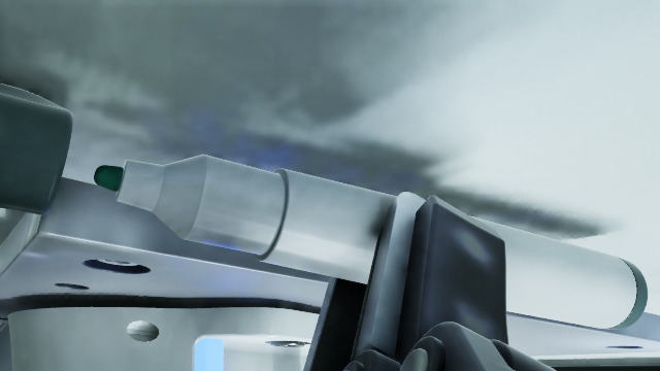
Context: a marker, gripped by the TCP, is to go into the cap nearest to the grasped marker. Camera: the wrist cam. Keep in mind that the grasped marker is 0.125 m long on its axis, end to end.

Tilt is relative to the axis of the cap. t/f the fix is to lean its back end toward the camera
false
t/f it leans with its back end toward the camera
true
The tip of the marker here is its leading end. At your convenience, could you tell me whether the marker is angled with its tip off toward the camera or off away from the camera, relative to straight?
Away
